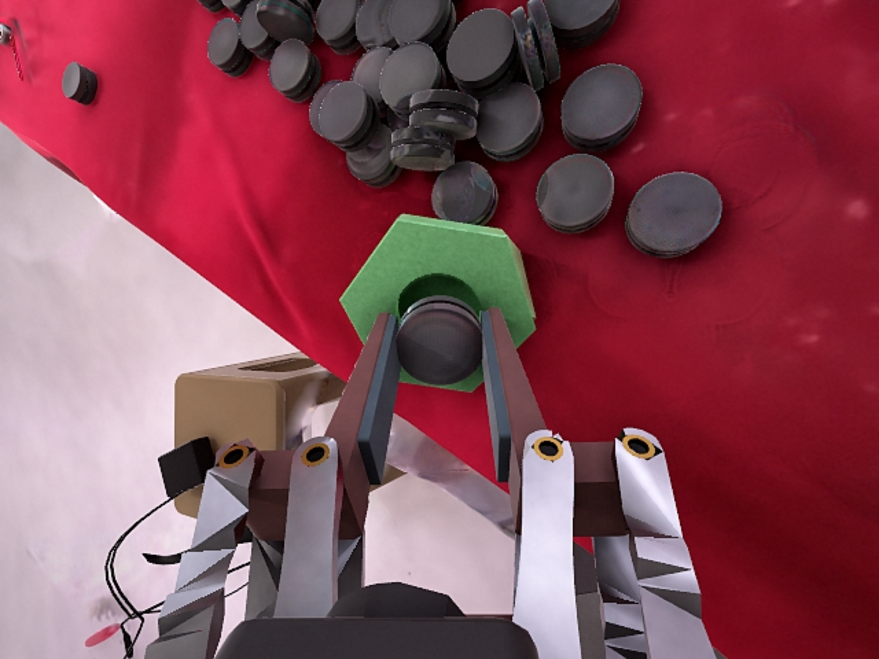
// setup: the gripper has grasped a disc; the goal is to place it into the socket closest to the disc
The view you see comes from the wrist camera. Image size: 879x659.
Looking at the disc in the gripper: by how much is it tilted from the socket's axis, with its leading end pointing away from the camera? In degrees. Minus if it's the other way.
-2
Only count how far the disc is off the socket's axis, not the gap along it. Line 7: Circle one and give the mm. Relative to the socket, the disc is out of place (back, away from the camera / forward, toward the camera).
Back, away from the camera, 4.9 mm
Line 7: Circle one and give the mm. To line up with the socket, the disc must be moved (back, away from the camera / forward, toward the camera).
Forward, toward the camera, 4.9 mm
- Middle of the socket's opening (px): (438, 315)
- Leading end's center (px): (440, 333)
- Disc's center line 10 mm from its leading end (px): (439, 345)
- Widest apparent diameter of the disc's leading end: 83 px
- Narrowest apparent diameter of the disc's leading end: 73 px
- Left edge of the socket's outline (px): (395, 310)
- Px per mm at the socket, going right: 2.4
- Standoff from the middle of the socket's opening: 6.8 mm
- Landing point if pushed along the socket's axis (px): (441, 326)
